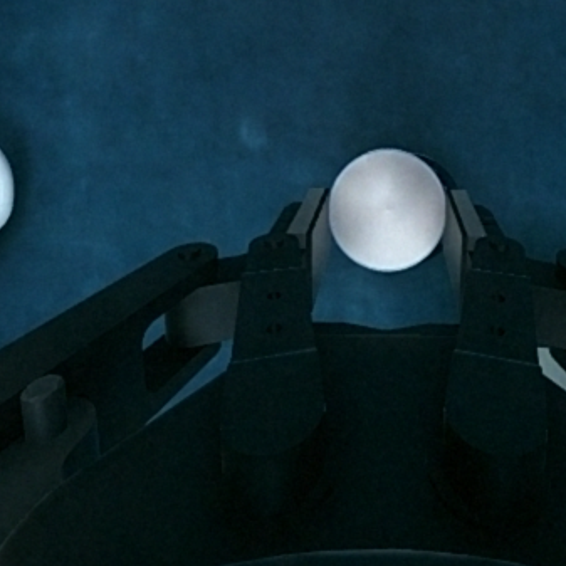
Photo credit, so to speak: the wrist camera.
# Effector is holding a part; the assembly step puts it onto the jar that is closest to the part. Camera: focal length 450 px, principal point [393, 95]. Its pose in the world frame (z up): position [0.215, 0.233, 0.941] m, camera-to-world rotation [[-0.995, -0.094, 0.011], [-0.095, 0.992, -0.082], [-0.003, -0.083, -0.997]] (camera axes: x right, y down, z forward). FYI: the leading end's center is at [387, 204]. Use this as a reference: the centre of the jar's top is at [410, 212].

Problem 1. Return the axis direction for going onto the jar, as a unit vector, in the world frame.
[0.00, 0.00, -1.00]
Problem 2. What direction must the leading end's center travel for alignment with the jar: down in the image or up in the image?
Down
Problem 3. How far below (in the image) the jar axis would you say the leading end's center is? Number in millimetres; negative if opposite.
-3.5
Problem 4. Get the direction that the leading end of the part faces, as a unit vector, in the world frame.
[0.01, 0.01, -1.00]
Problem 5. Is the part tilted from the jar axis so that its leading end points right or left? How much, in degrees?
Left, 1°
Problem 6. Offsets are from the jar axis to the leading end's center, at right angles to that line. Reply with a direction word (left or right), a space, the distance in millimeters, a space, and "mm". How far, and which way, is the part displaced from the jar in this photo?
left 8.1 mm
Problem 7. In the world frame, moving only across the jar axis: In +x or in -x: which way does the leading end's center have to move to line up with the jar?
-x
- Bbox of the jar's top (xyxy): [361, 163, 458, 262]
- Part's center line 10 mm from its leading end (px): [387, 209]
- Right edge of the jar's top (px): [459, 212]
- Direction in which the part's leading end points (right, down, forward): [-0.01, 0.09, 1.00]
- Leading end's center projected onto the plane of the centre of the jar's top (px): [387, 203]
